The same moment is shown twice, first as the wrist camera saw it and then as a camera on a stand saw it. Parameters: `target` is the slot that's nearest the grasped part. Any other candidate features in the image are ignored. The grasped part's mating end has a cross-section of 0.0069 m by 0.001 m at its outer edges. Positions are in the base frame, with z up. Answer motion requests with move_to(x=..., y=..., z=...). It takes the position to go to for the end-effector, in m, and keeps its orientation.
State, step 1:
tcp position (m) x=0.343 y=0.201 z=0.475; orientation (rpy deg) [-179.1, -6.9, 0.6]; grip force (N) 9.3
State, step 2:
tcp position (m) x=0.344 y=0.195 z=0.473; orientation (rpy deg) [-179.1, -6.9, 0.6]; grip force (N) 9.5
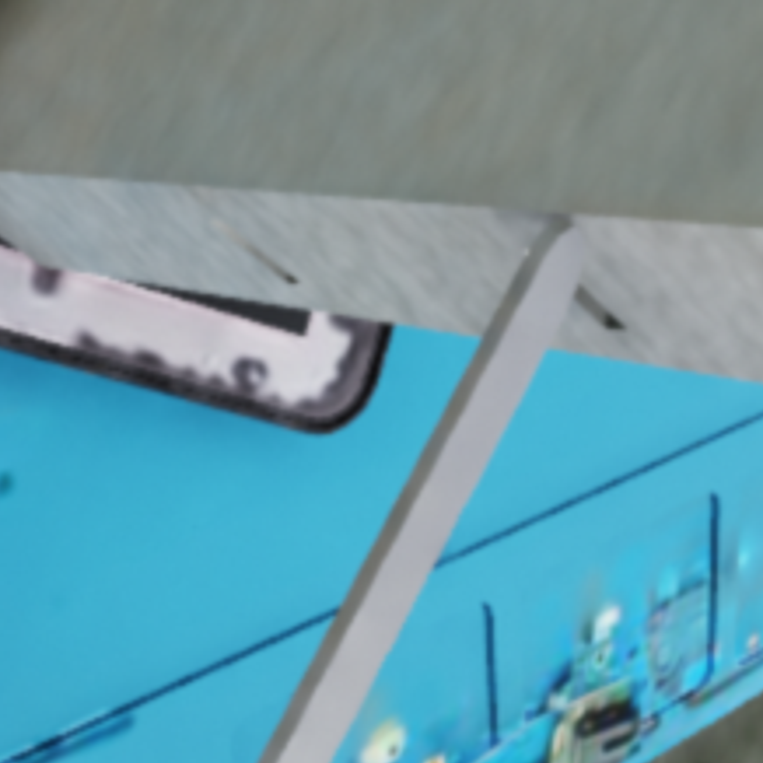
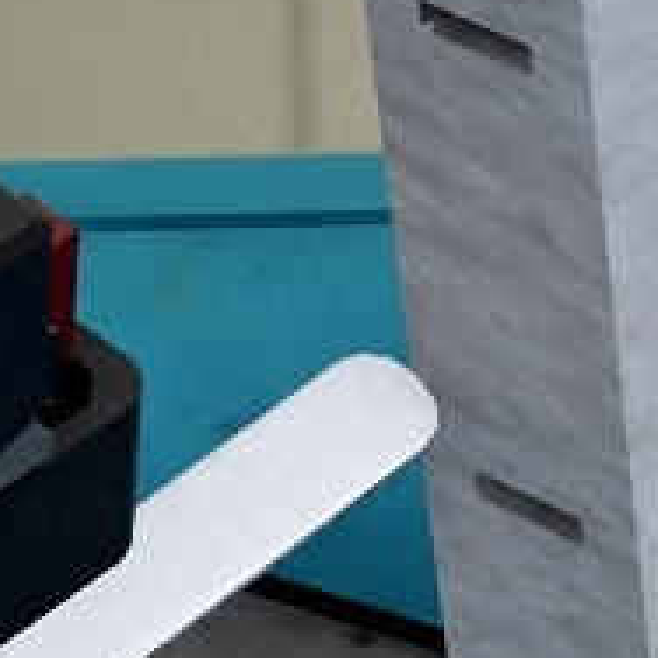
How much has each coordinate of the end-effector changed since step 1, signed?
x=0.001 y=-0.006 z=-0.002
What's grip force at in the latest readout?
9.5 N
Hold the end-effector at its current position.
move_to(x=0.344, y=0.195, z=0.473)
